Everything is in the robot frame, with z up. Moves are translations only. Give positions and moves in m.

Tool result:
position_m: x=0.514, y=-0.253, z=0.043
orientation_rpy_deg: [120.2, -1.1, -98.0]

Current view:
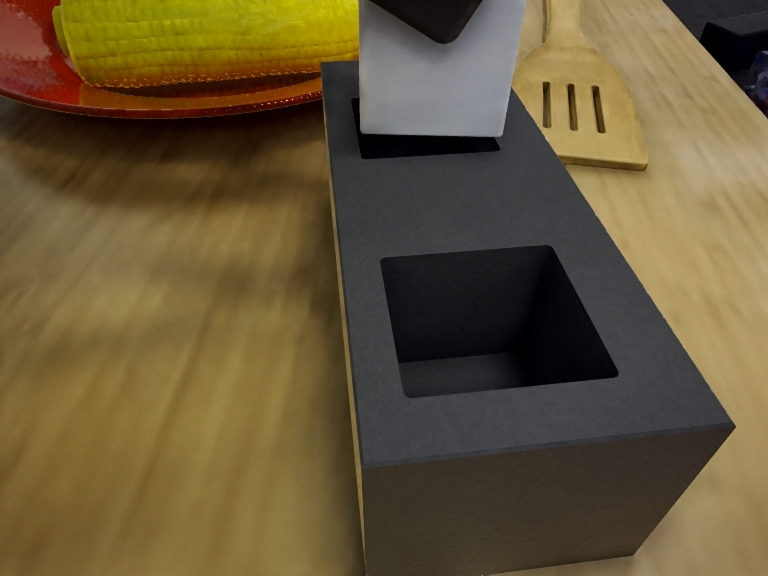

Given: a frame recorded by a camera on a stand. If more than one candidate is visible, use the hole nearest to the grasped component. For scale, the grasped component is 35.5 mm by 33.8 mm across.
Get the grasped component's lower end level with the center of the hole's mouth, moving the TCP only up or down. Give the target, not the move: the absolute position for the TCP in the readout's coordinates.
x=0.514, y=-0.253, z=0.038
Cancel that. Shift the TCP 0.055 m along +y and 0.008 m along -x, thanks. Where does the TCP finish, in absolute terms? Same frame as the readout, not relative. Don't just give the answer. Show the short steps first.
Now at x=0.514, y=-0.253, z=0.043
Move by x=-0.008, y=0.055, z=0.000
x: 0.514 - 0.008 = 0.506
y: -0.253 + 0.055 = -0.198
z: 0.043 + 0.000 = 0.043
Final answer: x=0.506, y=-0.198, z=0.043
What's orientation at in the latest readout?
[120.2, -1.1, -98.0]
